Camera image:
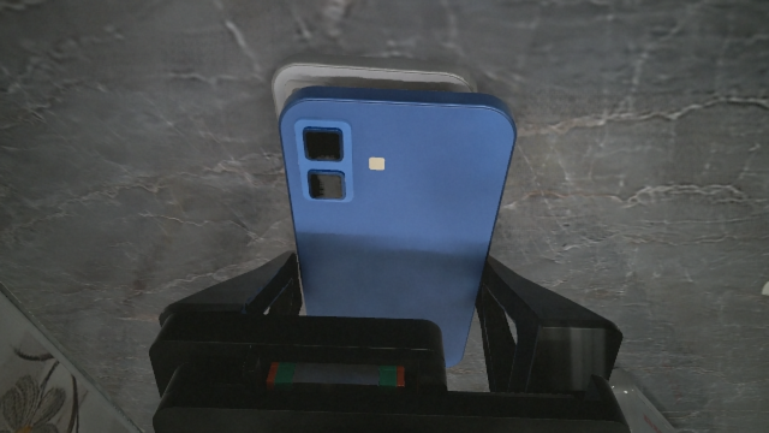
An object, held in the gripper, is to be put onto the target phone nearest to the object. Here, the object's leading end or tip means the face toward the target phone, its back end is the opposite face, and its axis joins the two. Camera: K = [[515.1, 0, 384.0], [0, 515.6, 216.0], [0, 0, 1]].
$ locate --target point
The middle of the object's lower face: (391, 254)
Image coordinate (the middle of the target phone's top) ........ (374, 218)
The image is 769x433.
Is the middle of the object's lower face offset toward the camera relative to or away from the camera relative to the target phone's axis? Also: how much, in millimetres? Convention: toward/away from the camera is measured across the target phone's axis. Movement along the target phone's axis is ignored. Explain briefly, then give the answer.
Leading end at (391, 254), target phone at (374, 218)
Gap along the axis ≈ 23.2 mm
Pushed straight on, it lands at (397, 211)
Its miss has a component of 11.1 px toward the camera
Scale that way ≈ 1.57 px/mm
Offset = 11.1 / 1.57 = 7.1 mm
=> toward, 7.1 mm

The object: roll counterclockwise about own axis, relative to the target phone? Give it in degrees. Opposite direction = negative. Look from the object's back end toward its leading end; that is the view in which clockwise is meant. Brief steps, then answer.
Across its leading end, its midline runs from (300, 249) to (483, 259)
Matched to the target phone, that would run from (301, 250) to (483, 258)
So it's rolled about 1° clockwise
=> -1

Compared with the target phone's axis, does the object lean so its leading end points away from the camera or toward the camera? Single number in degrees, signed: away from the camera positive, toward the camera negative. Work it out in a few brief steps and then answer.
If it were straight, the object would be seen about 52° from end-on
It's seen about 49° from end-on
Its back end leans 52 - 49 = 3° toward the camera, so its leading end points away from the camera
=> 3

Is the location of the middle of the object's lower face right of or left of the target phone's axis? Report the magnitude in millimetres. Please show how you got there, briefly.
Leading end at (391, 254), target phone at (374, 218)
Gap along the axis ≈ 23.2 mm
Pushed straight on, it lands at (397, 211)
Its miss has a component of 21.3 px right
Scale that way ≈ 2.34 px/mm
Offset = 21.3 / 2.34 = 9.1 mm
=> right, 9.1 mm

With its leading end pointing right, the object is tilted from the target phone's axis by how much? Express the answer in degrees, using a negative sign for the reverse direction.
-3

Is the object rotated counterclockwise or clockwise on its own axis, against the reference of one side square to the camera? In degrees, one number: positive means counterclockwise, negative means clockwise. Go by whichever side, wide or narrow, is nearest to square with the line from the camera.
1
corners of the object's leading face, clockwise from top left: (277, 82), (522, 93), (460, 357), (315, 349)
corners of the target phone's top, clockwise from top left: (263, 59), (483, 74), (444, 317), (311, 303)
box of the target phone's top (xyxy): [263, 59, 483, 317]
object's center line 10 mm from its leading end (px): (390, 274)
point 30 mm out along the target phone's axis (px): (364, 275)
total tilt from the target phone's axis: 5 deg
